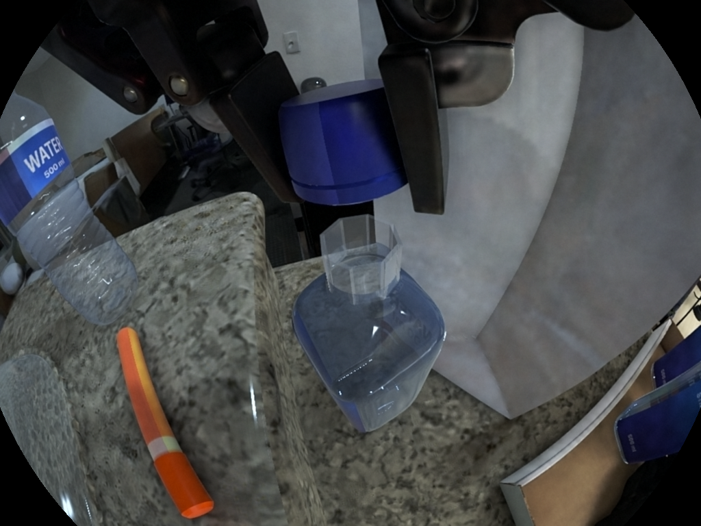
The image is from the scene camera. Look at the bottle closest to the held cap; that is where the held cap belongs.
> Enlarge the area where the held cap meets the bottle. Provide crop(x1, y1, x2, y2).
crop(240, 40, 520, 320)
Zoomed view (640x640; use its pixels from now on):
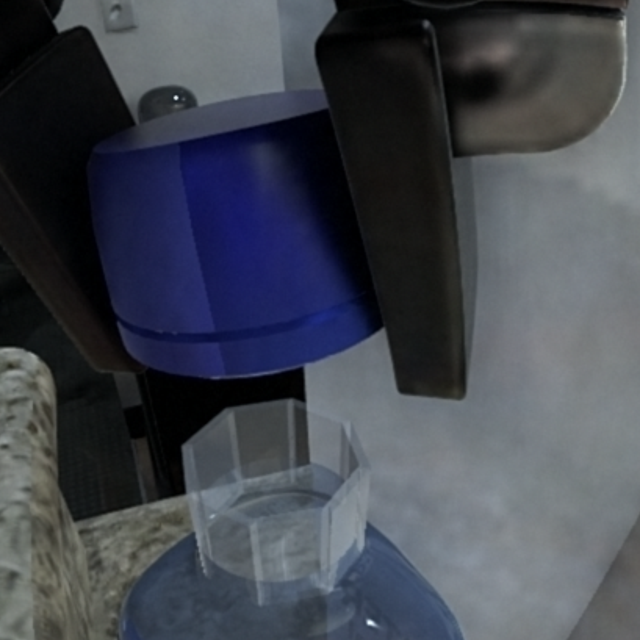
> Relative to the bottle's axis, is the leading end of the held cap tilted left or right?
right
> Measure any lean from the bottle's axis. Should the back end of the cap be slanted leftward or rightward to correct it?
It should be slanted rightward.
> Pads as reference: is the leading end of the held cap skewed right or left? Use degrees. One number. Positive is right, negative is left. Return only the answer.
0
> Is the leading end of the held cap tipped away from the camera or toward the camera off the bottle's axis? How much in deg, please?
1 degree toward
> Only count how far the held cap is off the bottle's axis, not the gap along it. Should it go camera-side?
No.
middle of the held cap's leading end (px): (264, 303)
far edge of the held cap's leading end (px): (260, 253)
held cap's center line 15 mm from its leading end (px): (235, 175)
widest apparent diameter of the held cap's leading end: 287 px
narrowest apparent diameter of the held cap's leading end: 127 px
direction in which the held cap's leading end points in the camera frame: [0.19, 0.69, 0.70]
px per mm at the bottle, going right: 7.4
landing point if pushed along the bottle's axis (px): (275, 460)
